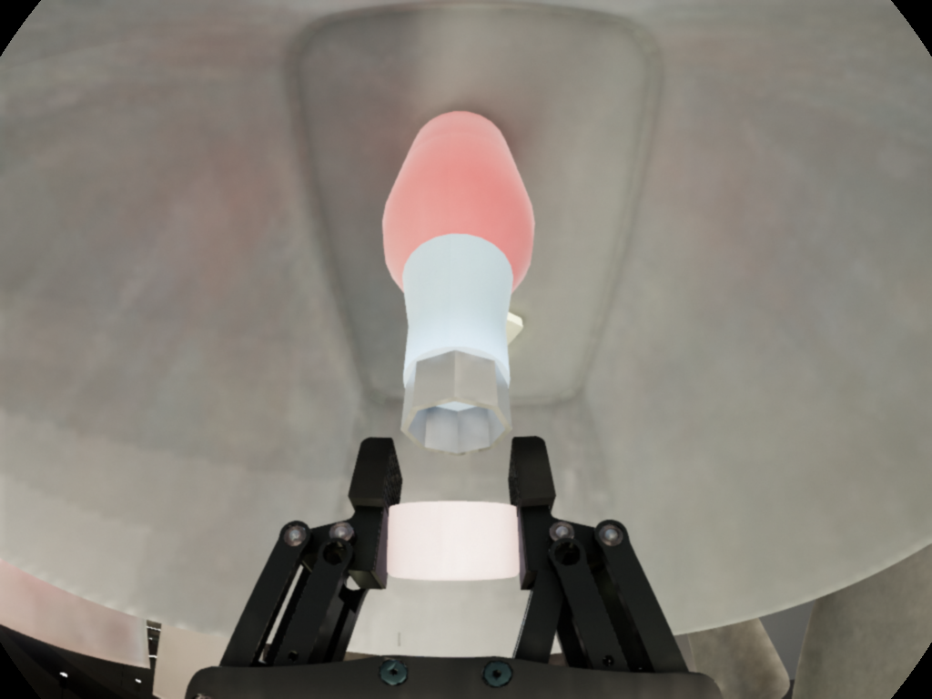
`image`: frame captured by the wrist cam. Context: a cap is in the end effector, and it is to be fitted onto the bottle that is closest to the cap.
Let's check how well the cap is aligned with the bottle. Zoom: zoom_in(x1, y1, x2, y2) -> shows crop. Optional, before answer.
zoom_in(310, 330, 630, 650)
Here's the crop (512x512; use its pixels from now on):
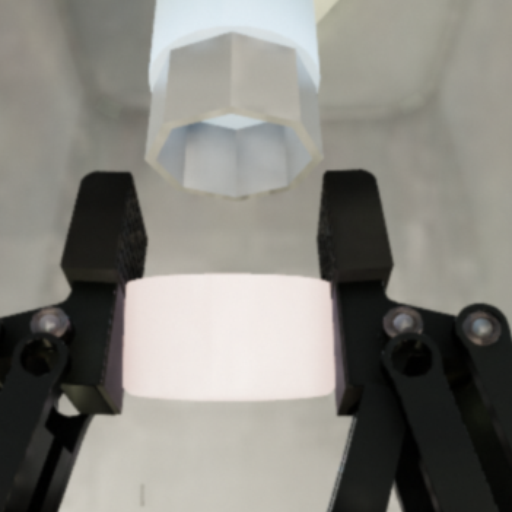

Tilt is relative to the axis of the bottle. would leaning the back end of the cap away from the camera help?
no

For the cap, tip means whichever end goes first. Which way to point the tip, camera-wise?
Away from the camera.

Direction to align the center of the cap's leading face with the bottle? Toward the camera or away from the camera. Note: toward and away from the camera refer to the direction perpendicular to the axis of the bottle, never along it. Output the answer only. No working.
toward

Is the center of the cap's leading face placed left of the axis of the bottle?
yes

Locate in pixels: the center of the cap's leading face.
(228, 289)

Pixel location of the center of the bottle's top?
(234, 159)

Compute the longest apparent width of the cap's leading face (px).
206 px

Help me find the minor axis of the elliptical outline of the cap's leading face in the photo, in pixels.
27 px

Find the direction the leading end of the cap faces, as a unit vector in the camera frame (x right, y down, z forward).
[-0.01, -0.85, 0.53]

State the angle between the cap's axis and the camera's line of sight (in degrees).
82 degrees

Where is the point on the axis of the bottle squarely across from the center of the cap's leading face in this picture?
(233, 251)

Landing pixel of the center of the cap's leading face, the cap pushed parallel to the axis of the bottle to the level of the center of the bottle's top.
(229, 207)
